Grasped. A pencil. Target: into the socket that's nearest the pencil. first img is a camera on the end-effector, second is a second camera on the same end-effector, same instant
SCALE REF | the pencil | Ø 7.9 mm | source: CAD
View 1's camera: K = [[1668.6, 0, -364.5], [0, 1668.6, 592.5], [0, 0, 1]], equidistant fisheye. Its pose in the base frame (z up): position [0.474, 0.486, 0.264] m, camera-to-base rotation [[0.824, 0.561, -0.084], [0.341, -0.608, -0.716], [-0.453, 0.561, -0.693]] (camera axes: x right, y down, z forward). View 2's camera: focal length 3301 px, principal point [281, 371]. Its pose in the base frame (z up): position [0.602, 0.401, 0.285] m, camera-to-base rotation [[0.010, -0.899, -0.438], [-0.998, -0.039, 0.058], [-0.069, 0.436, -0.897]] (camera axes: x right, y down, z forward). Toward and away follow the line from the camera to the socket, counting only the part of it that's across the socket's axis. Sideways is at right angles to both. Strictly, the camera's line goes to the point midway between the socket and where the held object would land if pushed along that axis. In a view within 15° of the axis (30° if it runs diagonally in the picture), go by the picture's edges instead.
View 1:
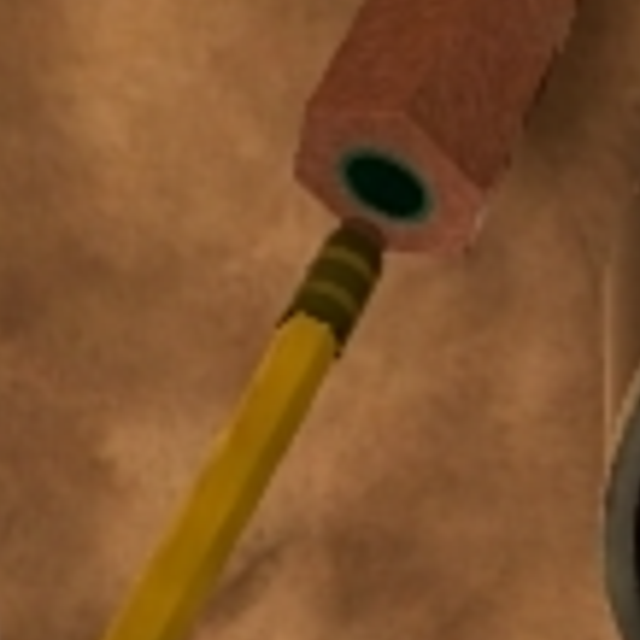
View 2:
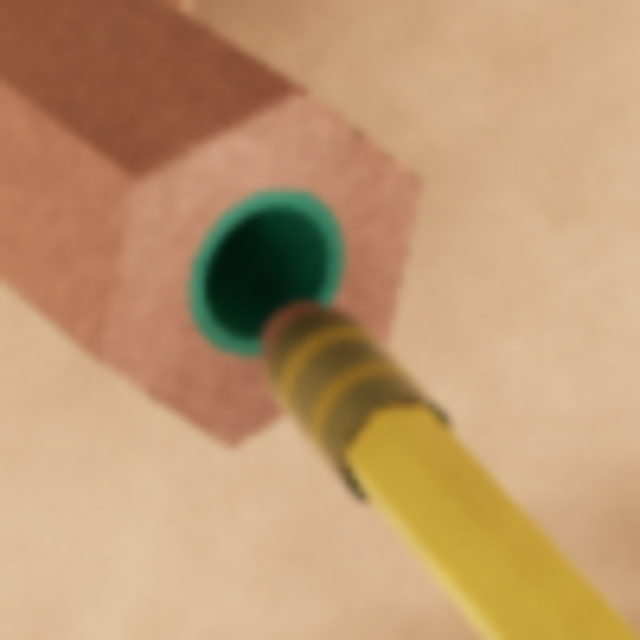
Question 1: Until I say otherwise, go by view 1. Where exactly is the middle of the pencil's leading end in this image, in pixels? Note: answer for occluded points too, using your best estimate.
[364, 234]
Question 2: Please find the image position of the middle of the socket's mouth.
[385, 186]
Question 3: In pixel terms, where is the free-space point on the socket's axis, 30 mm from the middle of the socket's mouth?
[283, 375]
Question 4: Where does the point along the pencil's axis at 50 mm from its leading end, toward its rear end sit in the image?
[189, 558]
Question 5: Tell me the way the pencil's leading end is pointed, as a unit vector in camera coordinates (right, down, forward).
[0.57, -0.76, 0.32]
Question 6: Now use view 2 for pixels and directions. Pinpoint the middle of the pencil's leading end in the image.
[296, 336]
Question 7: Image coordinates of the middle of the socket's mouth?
[267, 273]
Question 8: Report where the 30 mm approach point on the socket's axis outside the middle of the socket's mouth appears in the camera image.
[498, 442]
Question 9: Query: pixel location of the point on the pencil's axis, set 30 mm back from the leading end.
[476, 542]
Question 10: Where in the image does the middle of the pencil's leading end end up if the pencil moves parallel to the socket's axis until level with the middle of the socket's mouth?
[227, 284]
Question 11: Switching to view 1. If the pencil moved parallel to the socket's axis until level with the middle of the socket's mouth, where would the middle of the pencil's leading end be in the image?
[395, 174]
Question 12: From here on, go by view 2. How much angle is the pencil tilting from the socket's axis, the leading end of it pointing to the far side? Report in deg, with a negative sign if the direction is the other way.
5.7
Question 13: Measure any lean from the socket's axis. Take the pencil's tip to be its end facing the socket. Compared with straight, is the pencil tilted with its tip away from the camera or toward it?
It's tilted with its tip away from the camera.
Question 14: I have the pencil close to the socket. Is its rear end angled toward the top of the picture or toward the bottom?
Bottom
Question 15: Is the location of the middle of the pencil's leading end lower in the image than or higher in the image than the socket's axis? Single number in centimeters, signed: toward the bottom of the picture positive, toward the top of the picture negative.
0.23
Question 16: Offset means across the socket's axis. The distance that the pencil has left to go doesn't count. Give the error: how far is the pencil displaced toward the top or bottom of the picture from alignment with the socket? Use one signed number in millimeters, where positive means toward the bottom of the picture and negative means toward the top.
+2.3 mm
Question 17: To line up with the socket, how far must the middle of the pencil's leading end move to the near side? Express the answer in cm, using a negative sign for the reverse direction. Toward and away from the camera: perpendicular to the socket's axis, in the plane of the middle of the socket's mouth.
-0.23
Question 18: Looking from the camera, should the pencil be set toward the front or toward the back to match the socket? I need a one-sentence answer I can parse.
It should be set toward the back.
